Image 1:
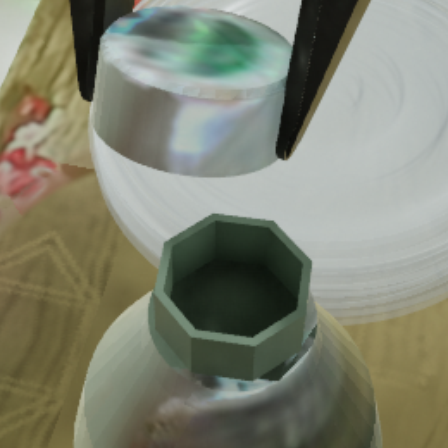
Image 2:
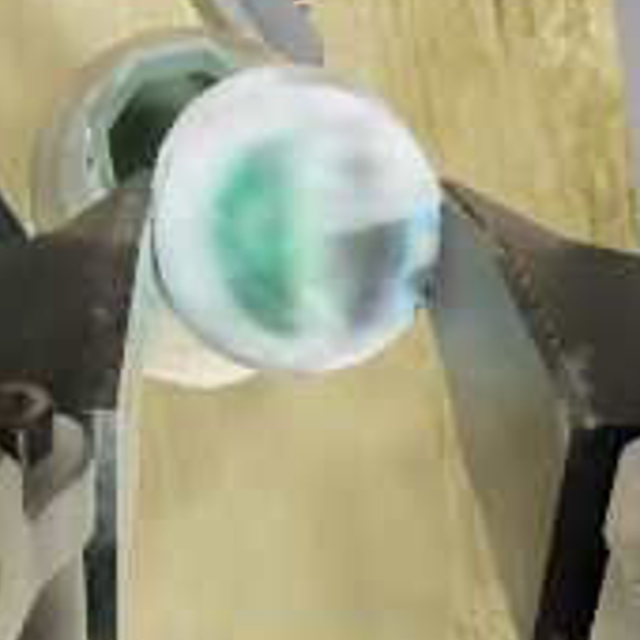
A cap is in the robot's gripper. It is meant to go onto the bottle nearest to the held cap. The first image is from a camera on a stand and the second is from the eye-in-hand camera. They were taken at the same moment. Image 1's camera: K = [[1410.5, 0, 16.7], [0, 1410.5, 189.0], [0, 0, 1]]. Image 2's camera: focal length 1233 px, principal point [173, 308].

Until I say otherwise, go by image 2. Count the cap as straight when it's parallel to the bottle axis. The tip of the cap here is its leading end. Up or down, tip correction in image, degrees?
Down 24°
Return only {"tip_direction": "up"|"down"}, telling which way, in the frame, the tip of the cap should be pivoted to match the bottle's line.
{"tip_direction": "down"}
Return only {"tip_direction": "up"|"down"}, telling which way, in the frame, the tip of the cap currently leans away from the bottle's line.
{"tip_direction": "up"}
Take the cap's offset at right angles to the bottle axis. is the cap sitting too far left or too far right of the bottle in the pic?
too far right
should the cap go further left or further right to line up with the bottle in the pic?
further left
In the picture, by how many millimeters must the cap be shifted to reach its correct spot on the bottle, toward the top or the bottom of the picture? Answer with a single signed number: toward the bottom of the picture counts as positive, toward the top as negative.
-11.4 mm
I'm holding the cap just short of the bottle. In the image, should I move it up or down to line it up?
up
